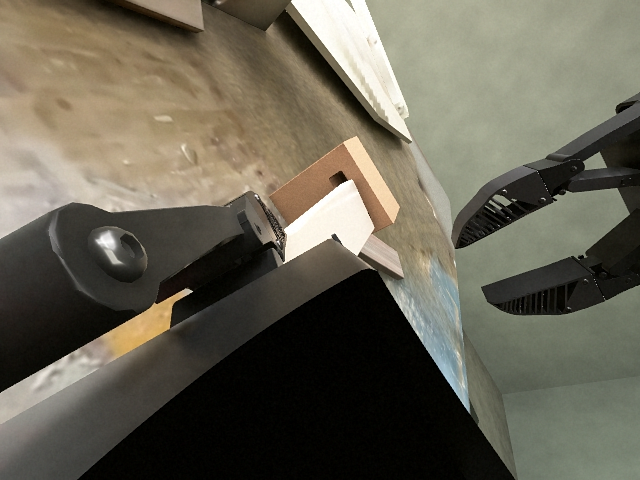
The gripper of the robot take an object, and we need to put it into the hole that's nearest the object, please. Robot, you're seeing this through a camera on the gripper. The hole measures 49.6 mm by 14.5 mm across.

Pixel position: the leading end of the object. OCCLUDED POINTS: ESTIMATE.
x=357, y=206

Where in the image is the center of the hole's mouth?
x=350, y=198

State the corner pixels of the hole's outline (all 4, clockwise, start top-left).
x=328, y=178, x=341, y=169, x=371, y=218, x=358, y=225

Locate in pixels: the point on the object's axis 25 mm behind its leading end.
x=348, y=217

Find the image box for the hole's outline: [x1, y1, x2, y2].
[328, 169, 371, 225]

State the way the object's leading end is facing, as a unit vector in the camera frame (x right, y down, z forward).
[0.40, -0.43, 0.81]

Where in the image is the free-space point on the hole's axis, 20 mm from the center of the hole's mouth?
x=343, y=205

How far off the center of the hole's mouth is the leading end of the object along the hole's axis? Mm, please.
3.0 mm

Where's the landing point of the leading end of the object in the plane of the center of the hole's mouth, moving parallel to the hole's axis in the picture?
x=358, y=205

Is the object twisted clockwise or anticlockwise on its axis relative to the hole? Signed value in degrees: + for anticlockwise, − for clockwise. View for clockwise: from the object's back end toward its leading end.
-8

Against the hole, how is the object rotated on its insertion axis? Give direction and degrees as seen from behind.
Clockwise 8°

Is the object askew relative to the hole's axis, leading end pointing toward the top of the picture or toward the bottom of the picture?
Up

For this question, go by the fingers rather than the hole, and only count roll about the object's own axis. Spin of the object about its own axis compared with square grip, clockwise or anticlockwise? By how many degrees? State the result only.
2° clockwise

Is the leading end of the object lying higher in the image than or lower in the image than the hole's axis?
Lower

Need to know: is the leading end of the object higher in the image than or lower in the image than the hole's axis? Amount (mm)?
5.7 mm lower

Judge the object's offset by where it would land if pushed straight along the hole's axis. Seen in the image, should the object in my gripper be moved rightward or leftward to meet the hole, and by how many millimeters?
Leftward, 8.0 mm

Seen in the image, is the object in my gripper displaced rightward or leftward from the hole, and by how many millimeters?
Rightward, 8.0 mm

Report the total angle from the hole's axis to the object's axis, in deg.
4
